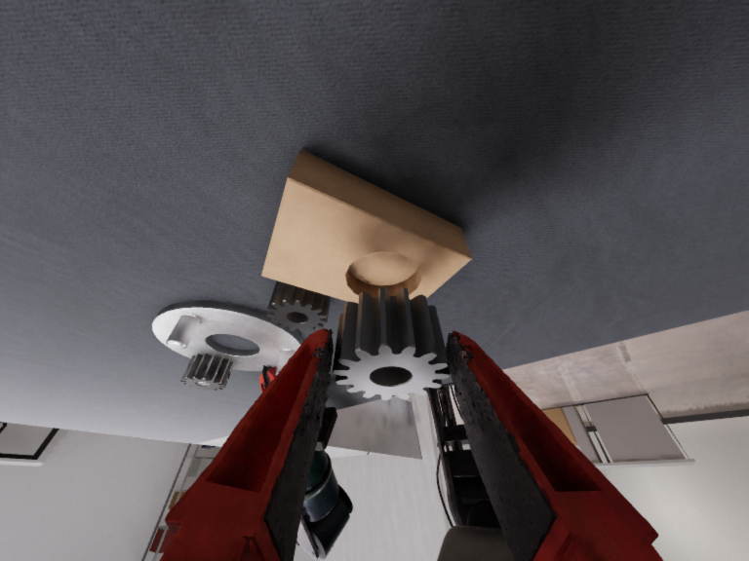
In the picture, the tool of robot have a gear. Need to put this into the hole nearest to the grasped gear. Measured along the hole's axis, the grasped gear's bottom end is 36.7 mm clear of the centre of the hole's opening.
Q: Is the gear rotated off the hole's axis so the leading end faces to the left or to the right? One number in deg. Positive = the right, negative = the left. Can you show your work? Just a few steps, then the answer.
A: Leading end at [388, 320]
20 mm back along its center line: [390, 362]
If it were straight, that would be at [390, 365]
The difference has a component of 0.2 px to the right
At about 2.62 px/mm, that's 0.2 / 2.62 = 0.1 mm
Its back end leans asin(0.1 / 20) = 0° that way
Answer: 0
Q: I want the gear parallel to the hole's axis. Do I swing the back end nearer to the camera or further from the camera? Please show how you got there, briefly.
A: Leading end at [388, 320]
20 mm back along its center line: [390, 362]
If it were straight, that would be at [390, 365]
The difference has a component of 2.3 px nearer to the camera
At about 1.03 px/mm, that's 2.3 / 1.03 = 2.2 mm
Its back end leans asin(2.2 / 20) = 6° that way, so its leading end points further from the camera
Answer: further
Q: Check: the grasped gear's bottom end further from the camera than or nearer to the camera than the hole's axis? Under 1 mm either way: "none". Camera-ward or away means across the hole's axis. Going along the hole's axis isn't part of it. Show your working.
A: Leading end at [388, 320], hole at [383, 279]
Gap along the axis ≈ 36.7 mm
Pushed straight in, it lands at [386, 261]
Its miss has a component of 18.1 px nearer to the camera
Scale that way ≈ 1.22 px/mm
Offset = 18.1 / 1.22 = 14.8 mm
Answer: nearer
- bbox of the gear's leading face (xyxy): [339, 286, 437, 346]
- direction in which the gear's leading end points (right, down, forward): [0.01, -0.68, 0.73]
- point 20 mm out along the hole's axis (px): [384, 308]
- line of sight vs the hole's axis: 49°
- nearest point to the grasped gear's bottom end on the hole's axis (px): [384, 336]
